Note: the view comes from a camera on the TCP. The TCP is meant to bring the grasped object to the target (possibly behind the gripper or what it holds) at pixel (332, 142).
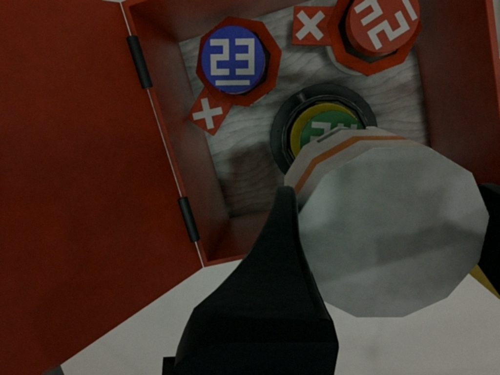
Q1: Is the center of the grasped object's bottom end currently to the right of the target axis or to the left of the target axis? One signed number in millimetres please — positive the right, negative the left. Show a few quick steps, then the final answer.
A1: Leading end at (349, 193), target at (332, 142)
Gap along the axis ≈ 19.7 mm
Pushed straight on, it lands at (342, 184)
Its miss has a component of 12.5 px to the right
Scale that way ≈ 1.95 px/mm
Offset = 12.5 / 1.95 = 6.4 mm
Answer: 6.4
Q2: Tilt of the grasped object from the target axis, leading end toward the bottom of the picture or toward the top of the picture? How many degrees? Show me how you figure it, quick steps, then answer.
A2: Leading end at (349, 193)
30 mm back along its center line: (371, 218)
If it were straight, that would be at (365, 210)
The difference has a component of 7.4 px toward the bottom of the picture
At about 2.51 px/mm, that's 7.4 / 2.51 = 2.9 mm
Its rear end leans asin(2.9 / 30) = 6° that way, so its leading end points toward the top of the picture
Answer: up, 6°
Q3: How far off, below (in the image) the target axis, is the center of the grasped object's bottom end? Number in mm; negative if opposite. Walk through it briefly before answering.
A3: Leading end at (349, 193), target at (332, 142)
Gap along the axis ≈ 19.7 mm
Pushed straight on, it lands at (342, 184)
Its miss has a component of 41.6 px toward the bottom of the picture
Scale that way ≈ 1.9 px/mm
Offset = 41.6 / 1.9 = 21.9 mm
Answer: 21.9
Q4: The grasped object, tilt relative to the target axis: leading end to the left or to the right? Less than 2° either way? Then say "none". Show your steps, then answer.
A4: Leading end at (349, 193)
30 mm back along its center line: (371, 218)
If it were straight, that would be at (365, 210)
The difference has a component of 6.1 px to the right
At about 2.69 px/mm, that's 6.1 / 2.69 = 2.3 mm
Its rear end leans asin(2.3 / 30) = 4° that way, so its leading end points to the left
Answer: left
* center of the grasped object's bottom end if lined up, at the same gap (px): (338, 146)
